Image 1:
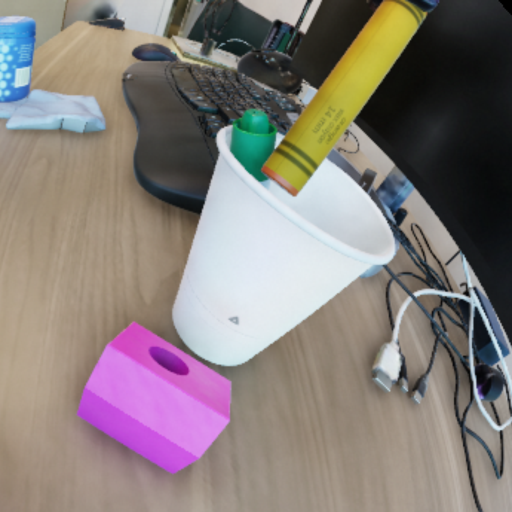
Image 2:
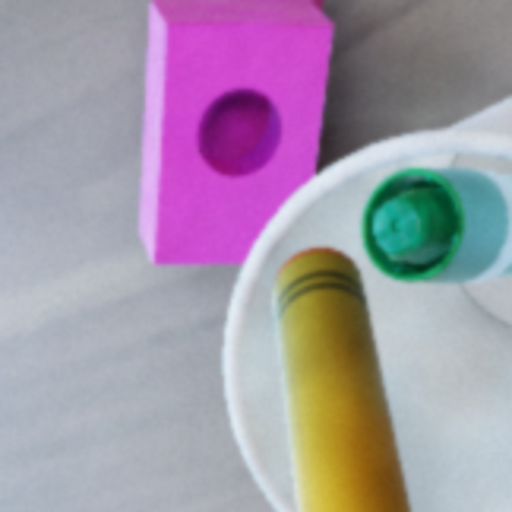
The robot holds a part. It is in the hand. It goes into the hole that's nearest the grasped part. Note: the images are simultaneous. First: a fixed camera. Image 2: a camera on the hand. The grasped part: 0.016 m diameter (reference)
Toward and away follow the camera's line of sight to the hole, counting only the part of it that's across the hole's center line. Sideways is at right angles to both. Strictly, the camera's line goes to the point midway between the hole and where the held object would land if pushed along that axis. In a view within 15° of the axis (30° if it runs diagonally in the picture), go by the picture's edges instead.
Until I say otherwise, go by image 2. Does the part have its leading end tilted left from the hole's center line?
no
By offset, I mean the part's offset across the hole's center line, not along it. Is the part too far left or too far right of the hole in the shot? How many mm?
Left, 3.1 mm
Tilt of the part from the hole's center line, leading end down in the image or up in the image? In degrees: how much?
up, 6°
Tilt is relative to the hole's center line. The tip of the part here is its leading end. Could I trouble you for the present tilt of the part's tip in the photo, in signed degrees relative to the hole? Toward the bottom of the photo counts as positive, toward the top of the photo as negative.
-6°
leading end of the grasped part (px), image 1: (277,184)
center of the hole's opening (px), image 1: (169,360)
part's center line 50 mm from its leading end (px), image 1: (351,84)
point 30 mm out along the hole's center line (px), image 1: (207,298)
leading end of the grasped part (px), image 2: (317,286)
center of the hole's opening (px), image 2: (239,133)
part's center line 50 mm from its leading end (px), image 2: (344,456)
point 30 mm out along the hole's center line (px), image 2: (270,181)
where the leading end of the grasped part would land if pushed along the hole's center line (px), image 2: (226,137)
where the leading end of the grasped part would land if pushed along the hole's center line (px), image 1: (169,364)
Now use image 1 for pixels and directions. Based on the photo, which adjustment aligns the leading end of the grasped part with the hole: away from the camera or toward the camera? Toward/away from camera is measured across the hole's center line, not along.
away
